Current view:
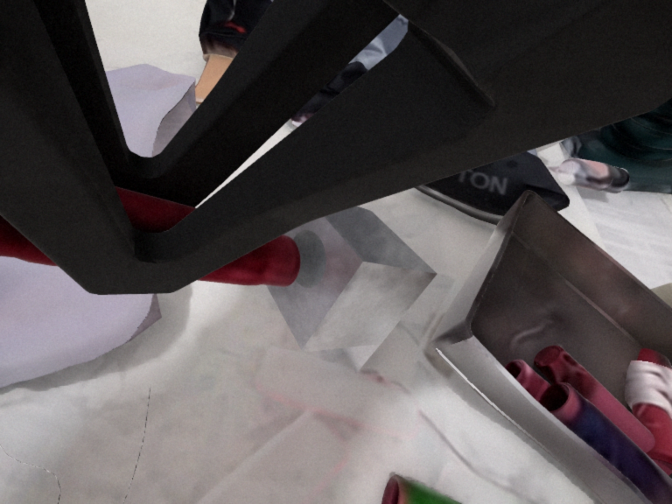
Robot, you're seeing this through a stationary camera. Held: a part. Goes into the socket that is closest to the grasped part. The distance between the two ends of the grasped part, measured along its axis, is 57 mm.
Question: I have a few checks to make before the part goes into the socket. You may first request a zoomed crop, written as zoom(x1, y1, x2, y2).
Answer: zoom(230, 180, 370, 320)
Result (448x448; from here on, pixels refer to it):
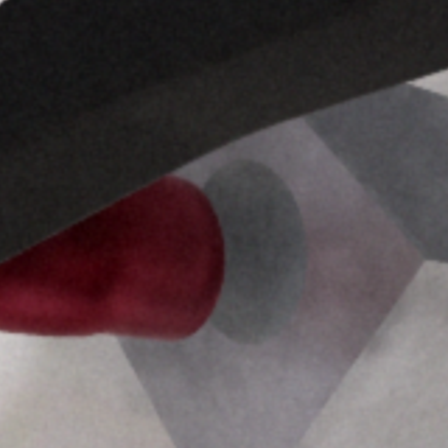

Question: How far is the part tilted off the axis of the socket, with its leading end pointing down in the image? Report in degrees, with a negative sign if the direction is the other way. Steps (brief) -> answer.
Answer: Leading end at (171, 256)
10 mm back along its center line: (68, 237)
If it were straight, that would be at (63, 242)
The difference has a component of 5.2 px up in the image
At about 13.32 px/mm, that's 5.2 / 13.32 = 0.4 mm
Its tail end leans asin(0.4 / 10) = 2° that way, so its leading end points down in the image
=> 2

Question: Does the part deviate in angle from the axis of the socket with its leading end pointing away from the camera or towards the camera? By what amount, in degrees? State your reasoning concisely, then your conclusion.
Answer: If it were straight, the part would be seen about 54° from end-on
It's seen about 51° from end-on
Its tail end leans 54 - 51 = 3° towards the camera, so its leading end points away from the camera
=> 3° away

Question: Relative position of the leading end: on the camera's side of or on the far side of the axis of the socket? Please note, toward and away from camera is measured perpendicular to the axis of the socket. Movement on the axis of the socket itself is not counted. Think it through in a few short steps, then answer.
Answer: Leading end at (171, 256), socket at (243, 250)
Gap along the axis ≈ 6.2 mm
Pushed straight in, it lands at (230, 264)
Its miss has a component of 11.4 px away from the camera
Scale that way ≈ 7.39 px/mm
Offset = 11.4 / 7.39 = 1.5 mm
=> far side
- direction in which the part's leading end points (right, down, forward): [0.65, 0.16, 0.74]
